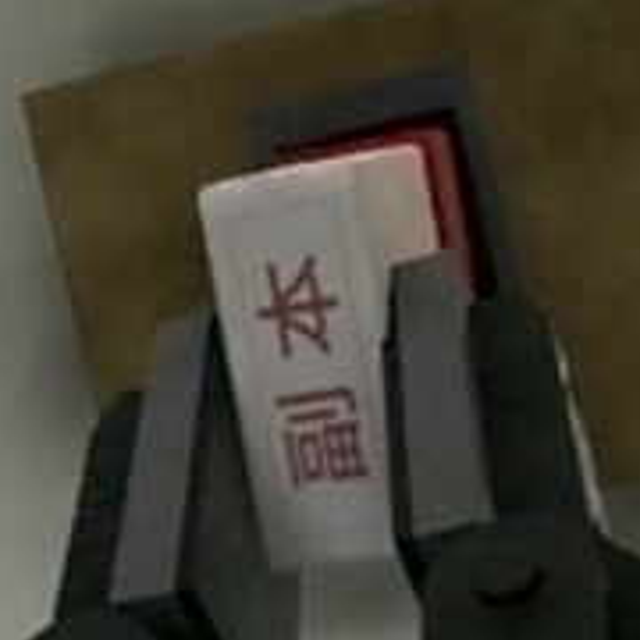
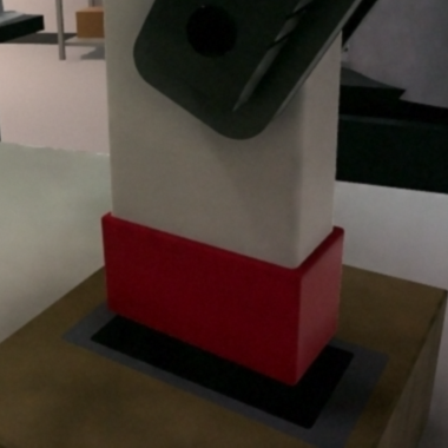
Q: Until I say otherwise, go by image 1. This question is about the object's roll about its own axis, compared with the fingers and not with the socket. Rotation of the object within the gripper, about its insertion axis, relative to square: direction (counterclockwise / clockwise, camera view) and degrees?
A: clockwise, 5°
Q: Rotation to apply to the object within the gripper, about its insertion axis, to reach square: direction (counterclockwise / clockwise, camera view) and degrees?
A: counterclockwise, 5°
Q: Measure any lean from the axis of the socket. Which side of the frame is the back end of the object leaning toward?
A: Left
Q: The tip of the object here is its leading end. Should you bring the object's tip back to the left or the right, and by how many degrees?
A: The left, 2°
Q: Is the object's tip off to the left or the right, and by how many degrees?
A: The right, 2°
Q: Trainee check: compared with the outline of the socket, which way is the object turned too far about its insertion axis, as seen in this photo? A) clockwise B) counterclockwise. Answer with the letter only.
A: A
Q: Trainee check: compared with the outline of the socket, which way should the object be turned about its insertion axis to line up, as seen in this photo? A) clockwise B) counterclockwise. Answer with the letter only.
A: B
